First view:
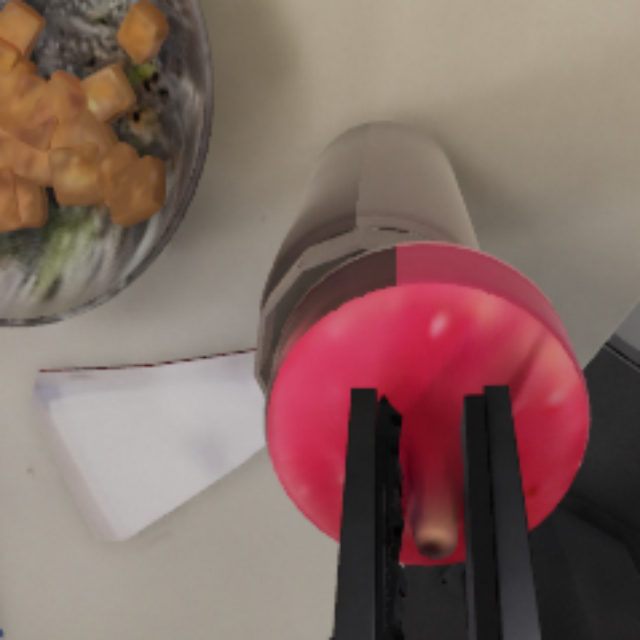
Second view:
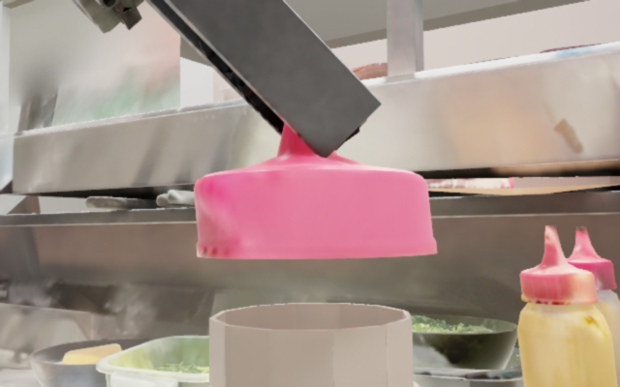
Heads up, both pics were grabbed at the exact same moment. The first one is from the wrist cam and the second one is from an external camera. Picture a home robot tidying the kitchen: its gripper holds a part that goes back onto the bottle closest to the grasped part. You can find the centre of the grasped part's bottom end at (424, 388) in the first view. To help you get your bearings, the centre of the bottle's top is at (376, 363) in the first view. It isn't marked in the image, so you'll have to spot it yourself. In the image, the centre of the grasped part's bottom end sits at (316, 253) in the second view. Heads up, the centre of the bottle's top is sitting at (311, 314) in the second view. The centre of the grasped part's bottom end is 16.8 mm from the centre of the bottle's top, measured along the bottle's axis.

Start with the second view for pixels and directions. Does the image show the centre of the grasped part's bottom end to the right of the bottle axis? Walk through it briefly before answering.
Leading end at (316, 253), bottle at (311, 314)
Gap along the axis ≈ 16.8 mm
Pushed straight on, it lands at (317, 319)
Its miss has a component of 6.1 px right
Scale that way ≈ 3.77 px/mm
Offset = 6.1 / 3.77 = 1.6 mm
=> yes
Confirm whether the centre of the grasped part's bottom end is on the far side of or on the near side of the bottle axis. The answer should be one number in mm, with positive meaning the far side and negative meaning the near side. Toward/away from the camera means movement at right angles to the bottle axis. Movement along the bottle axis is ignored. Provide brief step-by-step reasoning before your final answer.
The second view: leading end at (316, 253), bottle at (311, 314)
The first view: leading end at (424, 388), bottle at (376, 363)
Let g be the gap along the axis, d the offset away from the second view's camera, and s the offset to the right in the second view
s ≈ 1.6 mm
In the second view it looks 15.4 mm out along the axis: 0.99 g + 0.13 d = 15.4
In the first view it looks 9.8 mm across the axis (right is positive): -1.0 d - 0.01 s = 9.8
Solving: g = 16.8 mm, d = -9.8 mm
=> -9.8
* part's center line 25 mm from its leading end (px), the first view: (427, 442)
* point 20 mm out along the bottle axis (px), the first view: (374, 398)
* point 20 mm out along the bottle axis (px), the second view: (310, 241)
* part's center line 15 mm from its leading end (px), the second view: (315, 196)
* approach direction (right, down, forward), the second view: [0.01, 1.00, -0.06]
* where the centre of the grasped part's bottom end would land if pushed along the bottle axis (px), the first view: (422, 359)
